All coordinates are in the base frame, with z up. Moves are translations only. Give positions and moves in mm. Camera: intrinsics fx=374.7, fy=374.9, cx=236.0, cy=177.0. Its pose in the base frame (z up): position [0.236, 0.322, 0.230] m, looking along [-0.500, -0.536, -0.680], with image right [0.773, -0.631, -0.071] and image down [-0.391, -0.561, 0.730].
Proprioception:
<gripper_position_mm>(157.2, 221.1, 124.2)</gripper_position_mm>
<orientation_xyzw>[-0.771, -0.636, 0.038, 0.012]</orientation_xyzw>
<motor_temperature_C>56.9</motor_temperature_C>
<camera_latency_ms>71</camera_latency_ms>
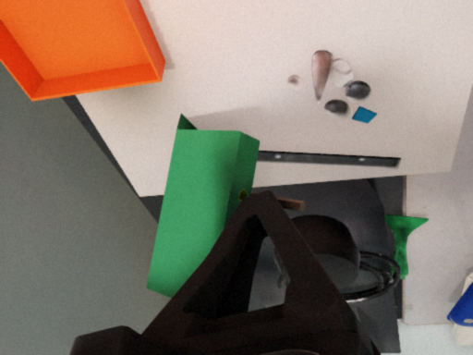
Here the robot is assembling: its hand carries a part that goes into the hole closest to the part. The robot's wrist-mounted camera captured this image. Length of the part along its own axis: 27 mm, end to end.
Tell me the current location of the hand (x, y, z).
(157.2, 221.1, 124.2)
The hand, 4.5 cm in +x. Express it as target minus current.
(45.0, 0.0, 0.0)
